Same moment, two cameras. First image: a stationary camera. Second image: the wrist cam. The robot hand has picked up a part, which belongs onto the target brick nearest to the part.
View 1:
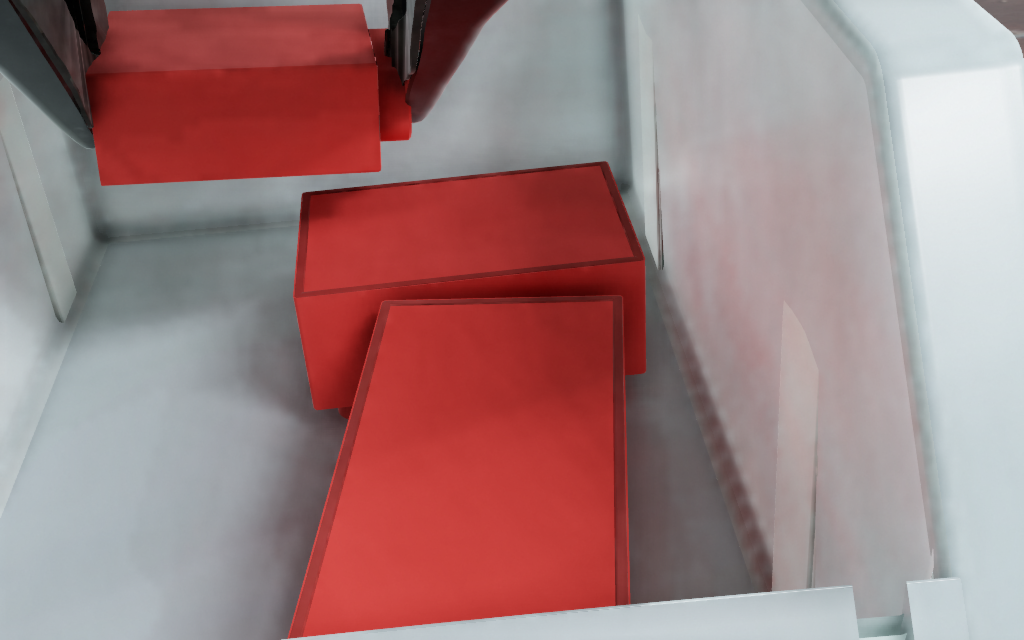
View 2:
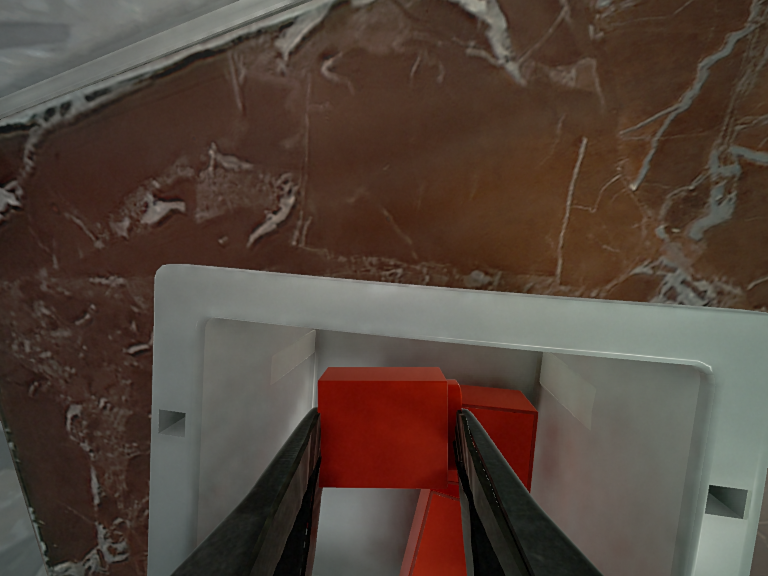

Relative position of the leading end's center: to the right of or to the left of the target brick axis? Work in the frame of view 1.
left
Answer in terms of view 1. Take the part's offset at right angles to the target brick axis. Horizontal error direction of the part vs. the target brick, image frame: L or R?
L
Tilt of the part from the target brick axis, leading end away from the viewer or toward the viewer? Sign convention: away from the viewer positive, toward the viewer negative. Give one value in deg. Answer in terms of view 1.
-3
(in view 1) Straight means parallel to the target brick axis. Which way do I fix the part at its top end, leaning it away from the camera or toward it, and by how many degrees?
Toward the camera, 3°
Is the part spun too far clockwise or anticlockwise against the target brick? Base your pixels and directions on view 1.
anticlockwise
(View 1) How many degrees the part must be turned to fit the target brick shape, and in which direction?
4° clockwise
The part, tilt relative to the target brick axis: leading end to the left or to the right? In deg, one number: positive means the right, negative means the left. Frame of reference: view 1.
-5
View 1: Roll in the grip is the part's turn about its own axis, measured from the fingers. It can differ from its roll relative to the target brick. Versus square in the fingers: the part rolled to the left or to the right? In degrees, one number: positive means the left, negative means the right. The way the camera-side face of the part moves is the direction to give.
1
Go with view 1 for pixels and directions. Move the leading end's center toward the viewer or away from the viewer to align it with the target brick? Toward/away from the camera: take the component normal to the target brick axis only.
toward
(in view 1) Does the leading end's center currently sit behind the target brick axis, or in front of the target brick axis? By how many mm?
behind, 16.4 mm
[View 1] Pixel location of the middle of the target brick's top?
[462, 223]
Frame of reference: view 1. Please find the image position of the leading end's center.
[245, 139]
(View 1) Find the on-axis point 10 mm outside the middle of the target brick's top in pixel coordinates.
[456, 161]
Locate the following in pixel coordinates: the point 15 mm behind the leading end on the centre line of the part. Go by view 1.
[235, 41]
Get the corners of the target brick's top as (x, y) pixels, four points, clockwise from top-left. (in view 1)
[300, 191], [608, 159], [648, 260], [291, 299]
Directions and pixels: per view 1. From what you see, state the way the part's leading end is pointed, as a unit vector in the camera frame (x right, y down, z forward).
[-0.01, 0.88, 0.48]
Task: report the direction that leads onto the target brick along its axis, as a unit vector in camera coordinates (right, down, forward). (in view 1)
[0.06, 0.84, 0.54]
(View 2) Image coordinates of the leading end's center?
[383, 412]
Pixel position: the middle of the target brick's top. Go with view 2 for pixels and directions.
[466, 446]
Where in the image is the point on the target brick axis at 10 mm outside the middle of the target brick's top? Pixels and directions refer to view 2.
[471, 463]
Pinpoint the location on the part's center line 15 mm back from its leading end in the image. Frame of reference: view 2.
[382, 433]
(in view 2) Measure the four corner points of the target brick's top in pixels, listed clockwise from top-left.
[404, 396], [539, 411], [530, 496], [399, 478]
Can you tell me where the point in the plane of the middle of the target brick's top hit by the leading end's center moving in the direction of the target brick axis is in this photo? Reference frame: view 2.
[386, 399]
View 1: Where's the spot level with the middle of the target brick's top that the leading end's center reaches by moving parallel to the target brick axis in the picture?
[257, 200]
